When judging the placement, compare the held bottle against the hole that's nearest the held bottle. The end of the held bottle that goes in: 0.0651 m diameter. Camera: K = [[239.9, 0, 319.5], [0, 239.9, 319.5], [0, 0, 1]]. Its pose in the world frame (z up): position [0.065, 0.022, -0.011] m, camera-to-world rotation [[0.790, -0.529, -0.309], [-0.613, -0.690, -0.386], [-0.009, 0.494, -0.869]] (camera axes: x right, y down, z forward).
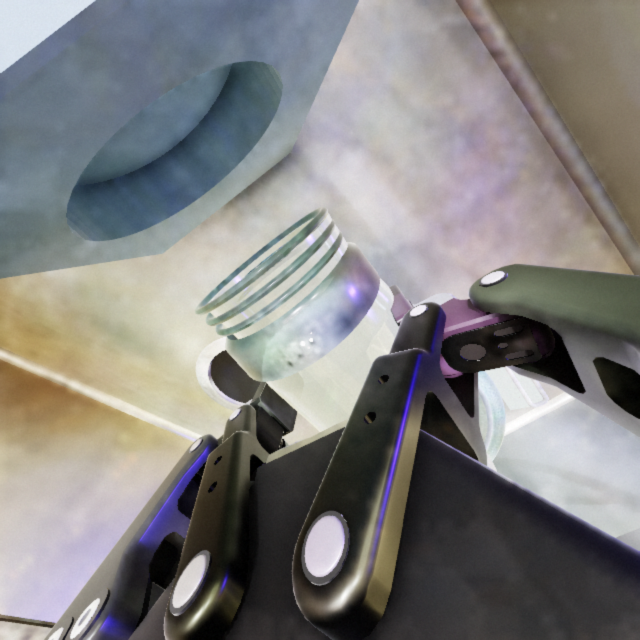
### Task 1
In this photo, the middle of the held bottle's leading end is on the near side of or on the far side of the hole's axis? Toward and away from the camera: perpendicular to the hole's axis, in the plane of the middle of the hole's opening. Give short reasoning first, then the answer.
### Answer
Leading end at (258, 256), hole at (190, 168)
Gap along the axis ≈ 30.3 mm
Pushed straight in, it lands at (197, 181)
Its miss has a component of 14.9 px to the far side
Scale that way ≈ 1.06 px/mm
Offset = 14.9 / 1.06 = 14.1 mm
So: Far side
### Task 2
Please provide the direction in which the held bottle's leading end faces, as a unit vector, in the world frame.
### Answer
[0.05, 1.00, 0.01]
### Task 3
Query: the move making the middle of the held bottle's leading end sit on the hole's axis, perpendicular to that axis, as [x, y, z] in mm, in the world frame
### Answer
[5.6, -0.3, 12.9]
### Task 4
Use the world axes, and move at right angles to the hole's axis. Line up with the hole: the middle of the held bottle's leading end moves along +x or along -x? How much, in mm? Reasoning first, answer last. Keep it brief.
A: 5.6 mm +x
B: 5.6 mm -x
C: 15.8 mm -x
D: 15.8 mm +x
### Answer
Move right ≈ 0.9 mm, along [0.94, -0.05, -0.34]
Move to the far side ≈ -14.0 mm, along [-0.34, 0.02, -0.94]
x: 0.9 × 0.94 + -14.0 × -0.34 = 5.6 mm
So: A
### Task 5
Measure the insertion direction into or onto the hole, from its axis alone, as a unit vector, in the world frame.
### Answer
[0.05, 1.00, 0.00]
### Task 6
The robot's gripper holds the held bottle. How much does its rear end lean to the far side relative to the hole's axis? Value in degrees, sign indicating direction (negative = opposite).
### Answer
0
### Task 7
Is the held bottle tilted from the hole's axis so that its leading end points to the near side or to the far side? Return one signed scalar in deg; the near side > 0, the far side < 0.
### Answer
0
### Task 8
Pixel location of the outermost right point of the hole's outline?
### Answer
(281, 97)
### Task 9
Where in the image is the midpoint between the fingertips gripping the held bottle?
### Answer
(340, 335)
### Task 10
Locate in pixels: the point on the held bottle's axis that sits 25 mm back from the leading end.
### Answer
(297, 303)
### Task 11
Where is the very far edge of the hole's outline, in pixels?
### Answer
(208, 191)
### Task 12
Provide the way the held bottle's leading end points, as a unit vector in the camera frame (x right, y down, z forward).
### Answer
[-0.57, -0.71, -0.41]
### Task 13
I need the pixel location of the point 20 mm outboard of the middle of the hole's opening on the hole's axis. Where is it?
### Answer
(240, 229)
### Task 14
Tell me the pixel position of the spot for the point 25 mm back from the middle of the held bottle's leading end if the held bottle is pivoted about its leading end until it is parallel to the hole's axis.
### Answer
(297, 304)
